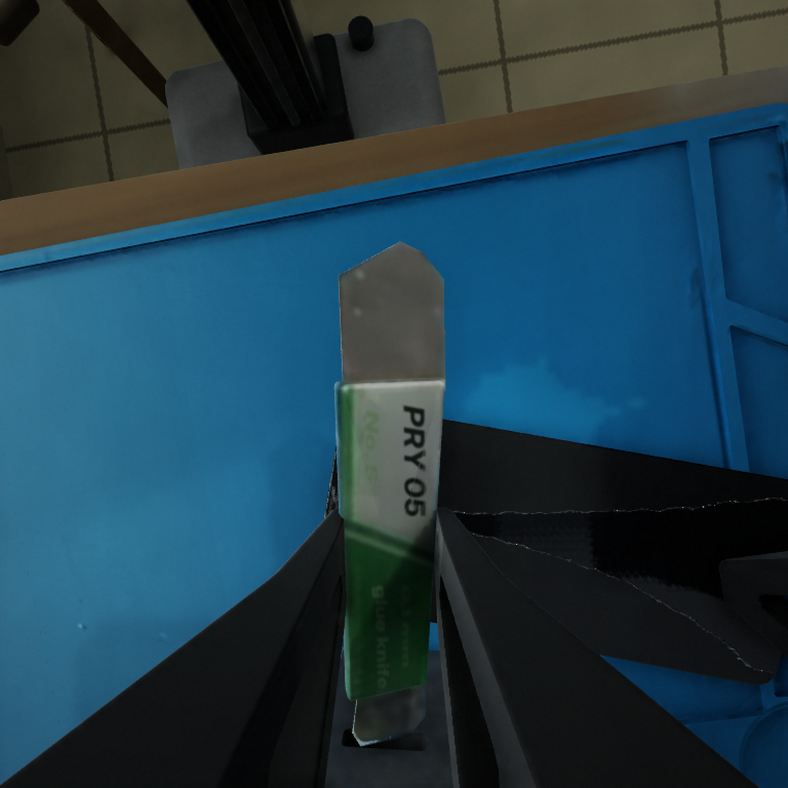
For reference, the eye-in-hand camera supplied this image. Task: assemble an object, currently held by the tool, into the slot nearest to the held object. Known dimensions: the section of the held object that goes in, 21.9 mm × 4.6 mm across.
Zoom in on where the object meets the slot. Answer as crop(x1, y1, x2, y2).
crop(110, 358, 540, 788)
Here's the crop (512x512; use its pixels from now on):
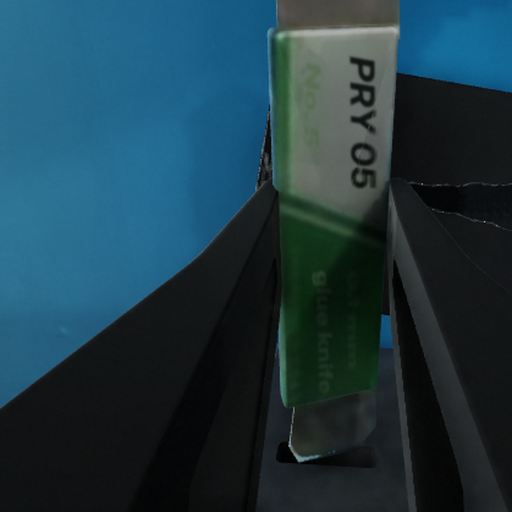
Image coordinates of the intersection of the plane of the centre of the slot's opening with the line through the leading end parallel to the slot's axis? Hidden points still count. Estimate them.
(330, 460)
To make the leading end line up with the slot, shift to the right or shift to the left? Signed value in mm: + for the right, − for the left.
-0.4
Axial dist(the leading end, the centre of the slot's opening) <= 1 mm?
Yes
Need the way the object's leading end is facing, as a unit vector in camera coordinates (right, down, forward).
[-0.02, 0.96, 0.30]
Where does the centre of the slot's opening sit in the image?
(328, 454)
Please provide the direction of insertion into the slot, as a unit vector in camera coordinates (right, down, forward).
[-0.02, 1.00, 0.05]
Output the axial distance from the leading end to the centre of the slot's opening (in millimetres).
1.0
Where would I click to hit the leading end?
(330, 456)
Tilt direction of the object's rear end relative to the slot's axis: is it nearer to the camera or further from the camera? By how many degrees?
14° nearer
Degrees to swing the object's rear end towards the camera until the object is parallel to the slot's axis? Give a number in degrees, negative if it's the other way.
-14
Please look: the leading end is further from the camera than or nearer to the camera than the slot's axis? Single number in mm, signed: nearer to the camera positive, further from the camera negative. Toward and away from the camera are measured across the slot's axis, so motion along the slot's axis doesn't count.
1.8
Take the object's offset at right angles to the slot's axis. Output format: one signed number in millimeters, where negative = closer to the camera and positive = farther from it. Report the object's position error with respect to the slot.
-1.8
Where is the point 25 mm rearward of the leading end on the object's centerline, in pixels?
(332, 368)
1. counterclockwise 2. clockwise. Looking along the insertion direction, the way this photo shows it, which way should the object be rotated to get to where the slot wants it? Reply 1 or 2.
2
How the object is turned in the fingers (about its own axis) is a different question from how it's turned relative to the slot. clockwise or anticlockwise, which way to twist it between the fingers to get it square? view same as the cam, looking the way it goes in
clockwise
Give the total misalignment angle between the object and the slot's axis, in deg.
14
